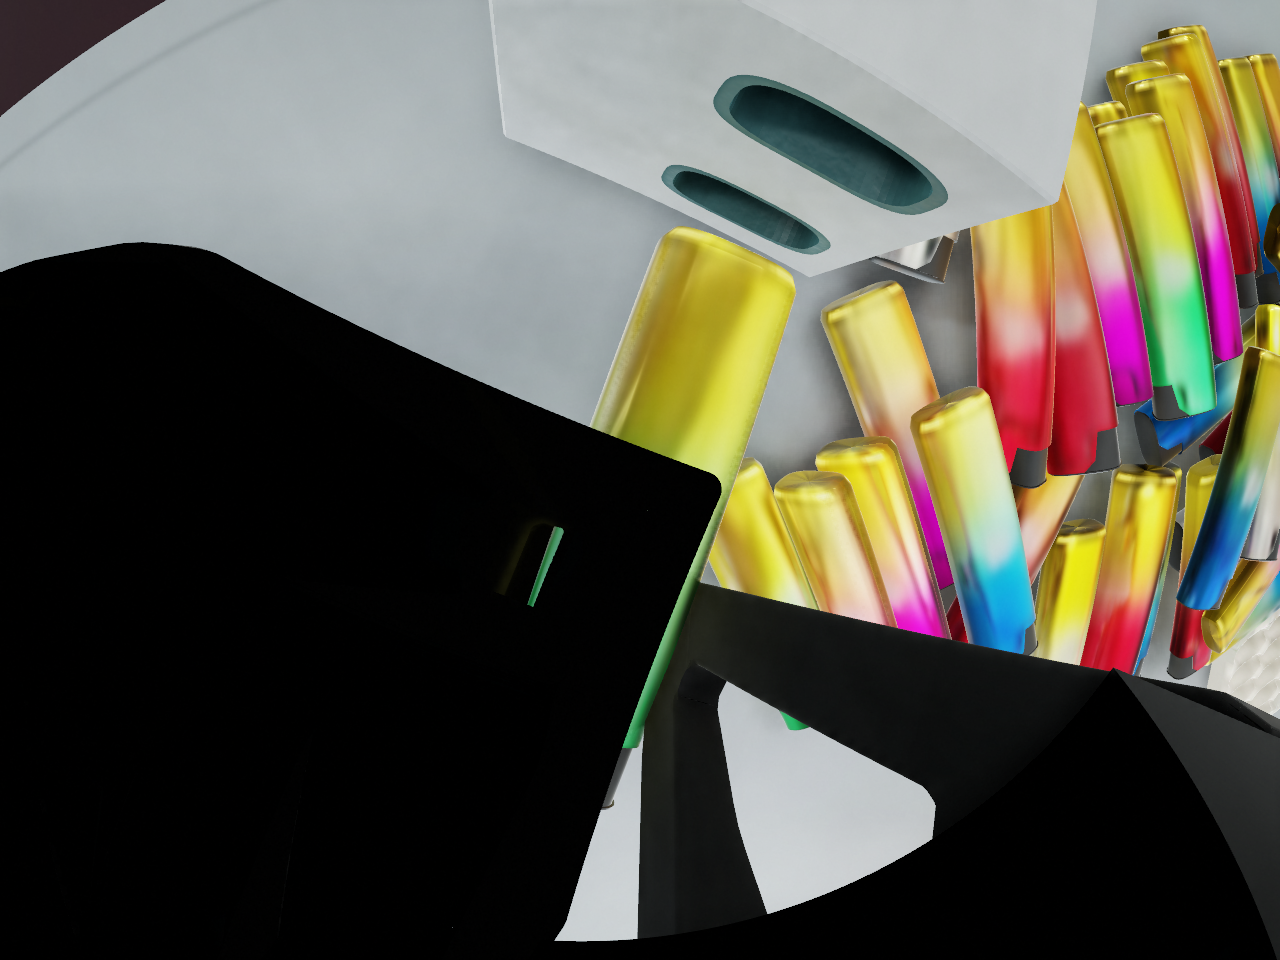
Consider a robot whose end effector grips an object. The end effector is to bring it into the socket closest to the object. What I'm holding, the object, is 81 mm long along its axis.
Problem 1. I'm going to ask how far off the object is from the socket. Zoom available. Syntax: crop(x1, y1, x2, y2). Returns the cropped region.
crop(420, 0, 960, 540)
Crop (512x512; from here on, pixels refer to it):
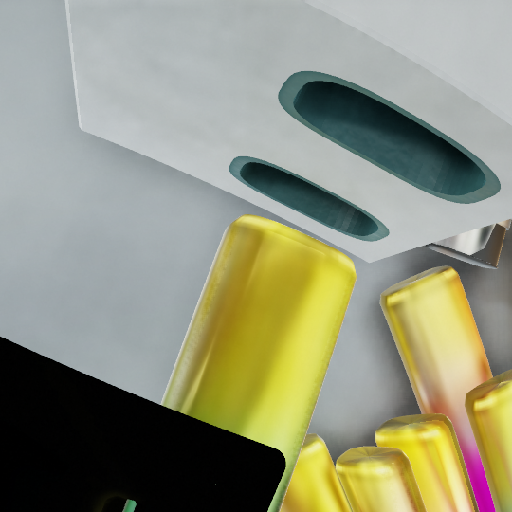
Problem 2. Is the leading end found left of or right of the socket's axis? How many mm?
Right, 0.6 mm
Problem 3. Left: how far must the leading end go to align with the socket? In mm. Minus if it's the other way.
0.6
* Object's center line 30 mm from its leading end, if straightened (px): (217, 422)
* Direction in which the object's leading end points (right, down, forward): [0.33, -0.94, 0.04]
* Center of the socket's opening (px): (308, 200)
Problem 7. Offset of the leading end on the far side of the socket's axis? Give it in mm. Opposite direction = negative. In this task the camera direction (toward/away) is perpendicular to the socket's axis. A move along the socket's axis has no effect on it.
-5.9
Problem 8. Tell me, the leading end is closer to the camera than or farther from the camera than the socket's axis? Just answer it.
Closer
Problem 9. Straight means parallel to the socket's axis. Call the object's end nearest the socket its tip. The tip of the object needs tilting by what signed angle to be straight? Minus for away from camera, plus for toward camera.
+7°
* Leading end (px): (295, 240)
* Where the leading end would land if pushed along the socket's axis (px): (317, 190)
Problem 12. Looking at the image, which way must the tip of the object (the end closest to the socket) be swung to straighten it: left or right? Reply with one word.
right
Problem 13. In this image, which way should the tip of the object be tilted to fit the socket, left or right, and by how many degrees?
Right, 4 degrees
